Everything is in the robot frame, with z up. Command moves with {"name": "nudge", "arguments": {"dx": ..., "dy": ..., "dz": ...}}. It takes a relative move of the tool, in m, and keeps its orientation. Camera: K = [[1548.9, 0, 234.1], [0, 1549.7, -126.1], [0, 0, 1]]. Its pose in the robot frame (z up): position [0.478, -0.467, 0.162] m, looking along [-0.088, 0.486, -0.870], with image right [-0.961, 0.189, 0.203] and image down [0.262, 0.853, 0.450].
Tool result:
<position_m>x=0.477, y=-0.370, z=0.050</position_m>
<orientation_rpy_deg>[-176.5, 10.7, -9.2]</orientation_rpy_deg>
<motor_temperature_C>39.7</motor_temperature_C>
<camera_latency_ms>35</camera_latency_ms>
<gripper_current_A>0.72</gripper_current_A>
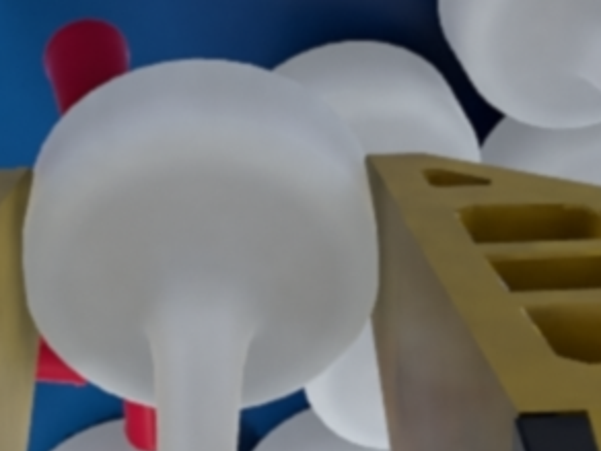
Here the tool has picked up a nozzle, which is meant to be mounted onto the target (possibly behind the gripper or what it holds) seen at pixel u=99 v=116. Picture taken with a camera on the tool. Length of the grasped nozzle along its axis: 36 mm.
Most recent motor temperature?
39.7 C
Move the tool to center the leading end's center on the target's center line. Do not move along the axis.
{"name": "nudge", "arguments": {"dx": 0.007, "dy": -0.008, "dz": 0.000}}
